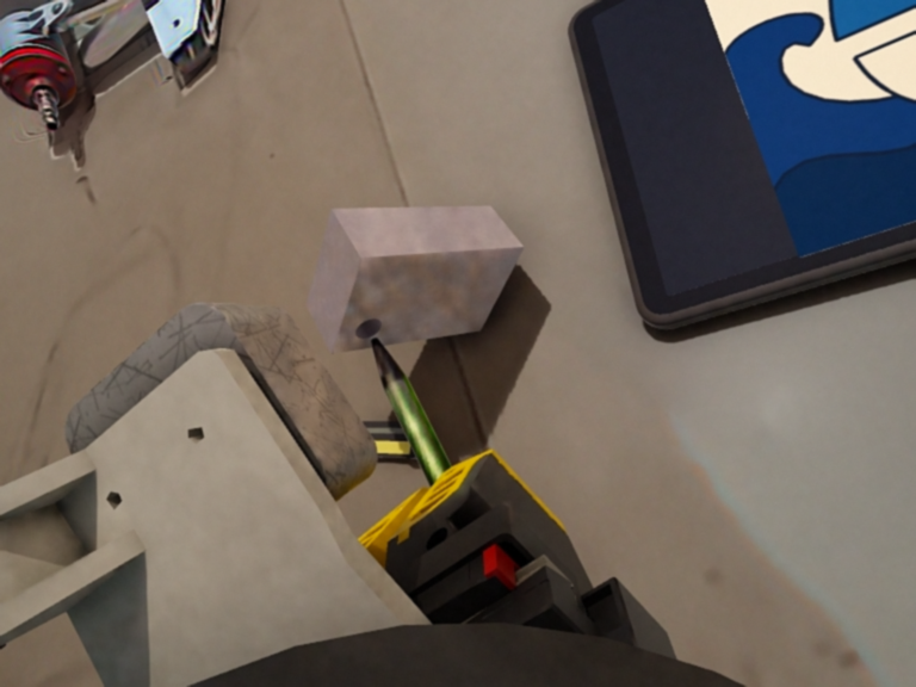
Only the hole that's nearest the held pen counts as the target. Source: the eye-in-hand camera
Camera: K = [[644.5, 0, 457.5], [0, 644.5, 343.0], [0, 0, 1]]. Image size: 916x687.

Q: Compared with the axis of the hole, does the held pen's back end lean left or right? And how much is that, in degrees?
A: 2.7° left
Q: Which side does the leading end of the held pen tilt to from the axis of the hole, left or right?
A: right
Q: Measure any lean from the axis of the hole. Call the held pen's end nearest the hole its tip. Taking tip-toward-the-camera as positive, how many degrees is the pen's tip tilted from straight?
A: 3.0 degrees
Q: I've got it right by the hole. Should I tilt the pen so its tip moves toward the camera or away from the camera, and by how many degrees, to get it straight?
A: Tip away from the camera, 3.0°
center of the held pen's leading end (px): [373, 338]
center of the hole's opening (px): [368, 328]
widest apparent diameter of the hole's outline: 28 px
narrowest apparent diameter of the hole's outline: 16 px
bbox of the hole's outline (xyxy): [355, 318, 381, 338]
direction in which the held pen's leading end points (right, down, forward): [-0.44, -0.77, 0.46]
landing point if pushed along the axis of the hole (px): [368, 329]
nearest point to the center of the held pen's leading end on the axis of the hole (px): [373, 337]
